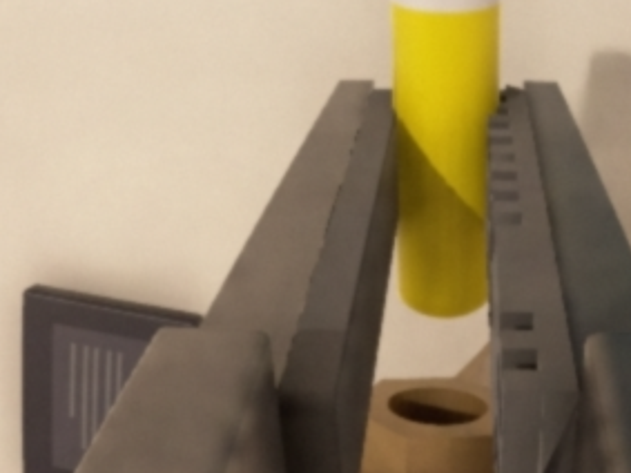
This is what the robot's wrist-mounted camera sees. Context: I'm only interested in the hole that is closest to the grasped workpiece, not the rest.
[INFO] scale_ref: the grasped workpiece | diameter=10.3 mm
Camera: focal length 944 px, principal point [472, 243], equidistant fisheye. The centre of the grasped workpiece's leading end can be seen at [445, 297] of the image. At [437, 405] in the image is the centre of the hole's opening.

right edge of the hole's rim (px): [488, 408]
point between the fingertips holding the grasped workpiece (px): [447, 139]
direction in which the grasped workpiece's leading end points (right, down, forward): [-0.01, 0.87, 0.49]
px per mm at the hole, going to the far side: 3.4
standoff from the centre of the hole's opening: 12 mm
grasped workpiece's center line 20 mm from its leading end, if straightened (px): [455, 110]
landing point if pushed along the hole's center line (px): [439, 398]
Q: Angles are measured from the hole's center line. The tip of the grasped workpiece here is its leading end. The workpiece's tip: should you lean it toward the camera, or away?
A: toward
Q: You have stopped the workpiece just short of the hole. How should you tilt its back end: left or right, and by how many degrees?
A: Right, 3°
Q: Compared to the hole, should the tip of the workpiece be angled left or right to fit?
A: Left.
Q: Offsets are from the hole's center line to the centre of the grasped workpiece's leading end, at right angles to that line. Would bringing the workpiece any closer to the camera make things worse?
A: No
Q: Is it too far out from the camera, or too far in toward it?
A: Too far out from the camera, 2 mm.
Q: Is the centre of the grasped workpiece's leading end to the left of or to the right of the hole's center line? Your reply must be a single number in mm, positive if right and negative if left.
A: 0
